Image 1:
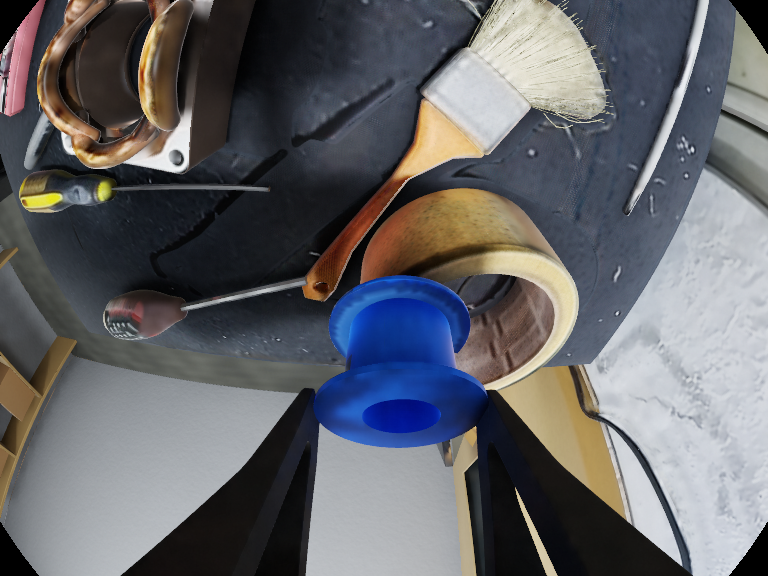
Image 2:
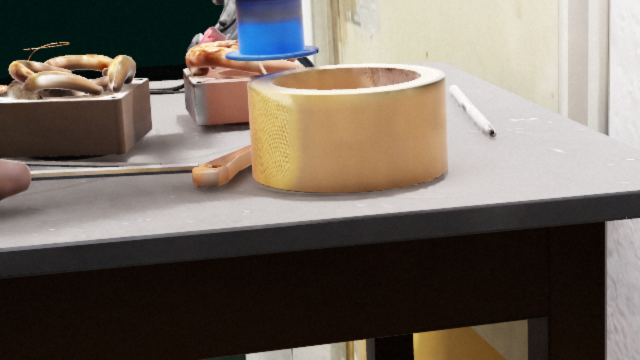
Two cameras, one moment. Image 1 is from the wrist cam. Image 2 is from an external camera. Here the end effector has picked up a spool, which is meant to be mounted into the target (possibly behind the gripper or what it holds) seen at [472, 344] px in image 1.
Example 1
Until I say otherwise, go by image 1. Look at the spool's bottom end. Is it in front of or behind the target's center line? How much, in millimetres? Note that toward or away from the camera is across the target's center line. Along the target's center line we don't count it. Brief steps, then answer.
Image 1: leading end at (399, 330), target at (472, 344)
Image 2: leading end at (272, 54), target at (346, 77)
Let g be the gap along the axis, d the offset away from image 1's camera, and s the offset to the right in image 1
s ≈ -27.7 mm
In image 1 it looks -10.8 mm out along the axis: 0.8 g + 0.6 d + 0.07 s = -10.8
In image 2 it looks 13.9 mm out along the axis: 0.99 g - 0.13 d + 0.07 s = 13.9
Solving: g = 12.0 mm, d = -30.7 mm
So: 30.7 mm in front
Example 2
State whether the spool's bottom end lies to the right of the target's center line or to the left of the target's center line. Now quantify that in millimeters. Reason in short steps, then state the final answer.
Leading end at (399, 330), target at (472, 344)
Gap along the axis ≈ 12.0 mm
Pushed straight in, it lands at (398, 307)
Its miss has a component of 66.8 px to the left
Scale that way ≈ 2.41 px/mm
Offset = 66.8 / 2.41 = 27.7 mm
So: 27.7 mm left
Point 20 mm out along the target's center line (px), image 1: (481, 381)
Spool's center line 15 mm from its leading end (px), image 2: (270, 26)
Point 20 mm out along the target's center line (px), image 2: (345, 39)
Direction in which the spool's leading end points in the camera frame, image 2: [0.06, 0.98, 0.21]
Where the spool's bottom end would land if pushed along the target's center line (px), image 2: (273, 77)
